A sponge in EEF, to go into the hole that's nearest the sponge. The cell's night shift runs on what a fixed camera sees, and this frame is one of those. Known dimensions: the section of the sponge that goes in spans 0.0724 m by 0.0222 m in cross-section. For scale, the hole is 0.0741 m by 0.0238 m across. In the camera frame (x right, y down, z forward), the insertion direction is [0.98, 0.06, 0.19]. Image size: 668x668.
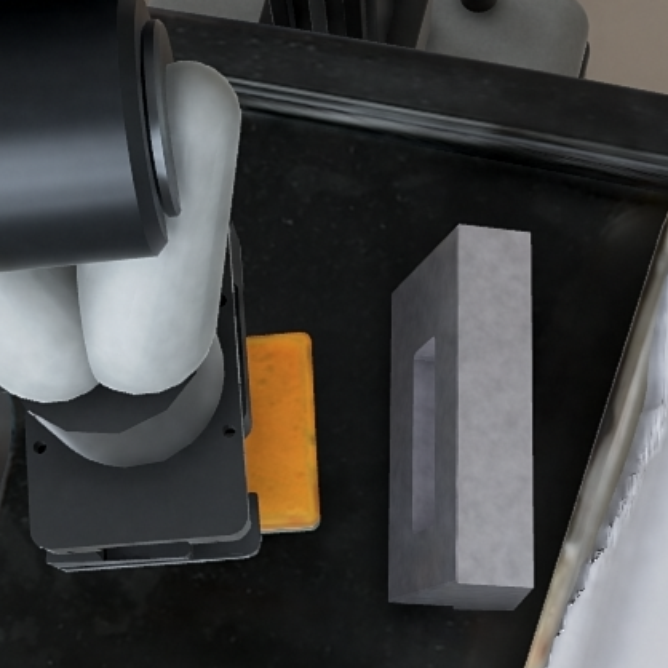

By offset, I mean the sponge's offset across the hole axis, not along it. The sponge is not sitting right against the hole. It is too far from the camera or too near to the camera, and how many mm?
Too near to the camera, by 4.7 mm.

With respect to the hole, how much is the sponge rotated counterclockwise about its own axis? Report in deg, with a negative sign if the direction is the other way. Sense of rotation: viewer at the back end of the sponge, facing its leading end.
-0.6

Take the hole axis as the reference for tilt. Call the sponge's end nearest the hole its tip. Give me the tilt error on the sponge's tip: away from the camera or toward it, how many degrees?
Toward the camera, 14.5°

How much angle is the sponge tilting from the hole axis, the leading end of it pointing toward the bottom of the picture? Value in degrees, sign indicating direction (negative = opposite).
-8.2

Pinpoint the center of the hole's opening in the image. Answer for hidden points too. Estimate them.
[423, 436]

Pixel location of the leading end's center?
[316, 431]

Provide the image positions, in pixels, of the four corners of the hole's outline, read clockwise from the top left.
[413, 352], [435, 334], [434, 525], [412, 535]

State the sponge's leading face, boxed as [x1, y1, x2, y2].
[310, 332, 321, 527]

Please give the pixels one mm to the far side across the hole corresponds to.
0.9

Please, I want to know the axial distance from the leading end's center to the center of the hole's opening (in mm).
44.3

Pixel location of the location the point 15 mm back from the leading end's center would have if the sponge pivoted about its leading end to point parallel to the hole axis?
[277, 428]

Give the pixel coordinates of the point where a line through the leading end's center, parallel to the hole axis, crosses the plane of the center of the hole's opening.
[427, 440]
